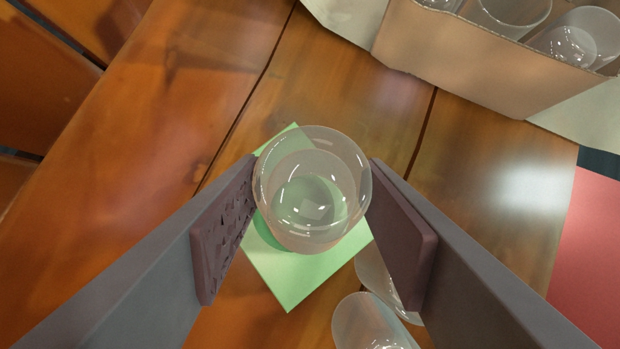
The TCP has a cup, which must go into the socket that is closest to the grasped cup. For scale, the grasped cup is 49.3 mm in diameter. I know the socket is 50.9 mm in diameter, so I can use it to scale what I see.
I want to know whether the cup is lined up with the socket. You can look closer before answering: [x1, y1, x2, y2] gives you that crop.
[210, 110, 420, 320]
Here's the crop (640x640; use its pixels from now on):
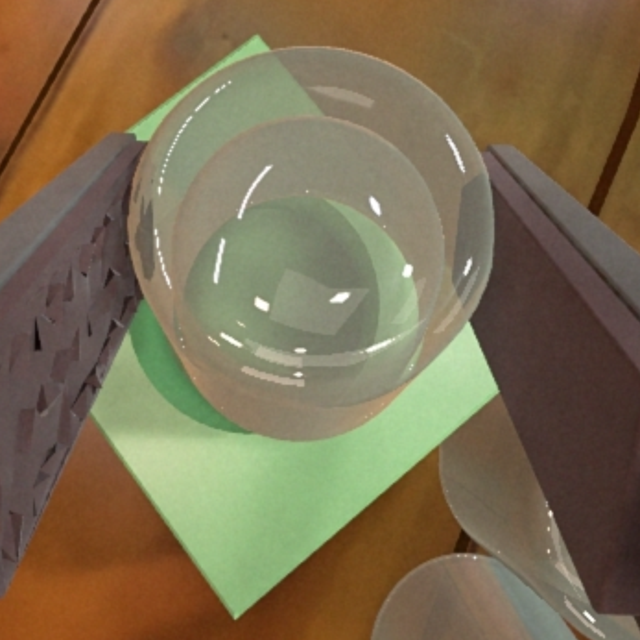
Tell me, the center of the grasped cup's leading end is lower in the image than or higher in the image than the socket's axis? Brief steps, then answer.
Leading end at (300, 308), socket at (253, 301)
Gap along the axis ≈ 3.6 mm
Pushed straight in, it lands at (300, 309)
Its miss has a component of 7.4 px down in the image
Scale that way ≈ 5.02 px/mm
Offset = 7.4 / 5.02 = 1.5 mm
Answer: lower
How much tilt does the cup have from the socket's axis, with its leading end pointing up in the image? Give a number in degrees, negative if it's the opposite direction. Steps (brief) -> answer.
Leading end at (300, 308)
50 mm back along its center line: (308, 237)
If it were straight, that would be at (299, 295)
The difference has a component of 58.1 px up in the image
At about 7.76 px/mm, that's 58.1 / 7.76 = 7.5 mm
Its rear end leans asin(7.5 / 50) = 9° that way, so its leading end points down in the image
Answer: -9
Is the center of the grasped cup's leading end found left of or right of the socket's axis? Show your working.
Leading end at (300, 308), socket at (253, 301)
Gap along the axis ≈ 3.6 mm
Pushed straight in, it lands at (300, 309)
Its miss has a component of 47.2 px right
Scale that way ≈ 4.95 px/mm
Offset = 47.2 / 4.95 = 9.5 mm
Answer: right
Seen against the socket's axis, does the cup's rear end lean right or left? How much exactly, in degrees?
1 degree right
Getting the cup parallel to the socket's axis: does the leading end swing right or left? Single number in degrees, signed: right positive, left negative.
1
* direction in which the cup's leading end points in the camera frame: [-0.03, 0.33, 0.94]
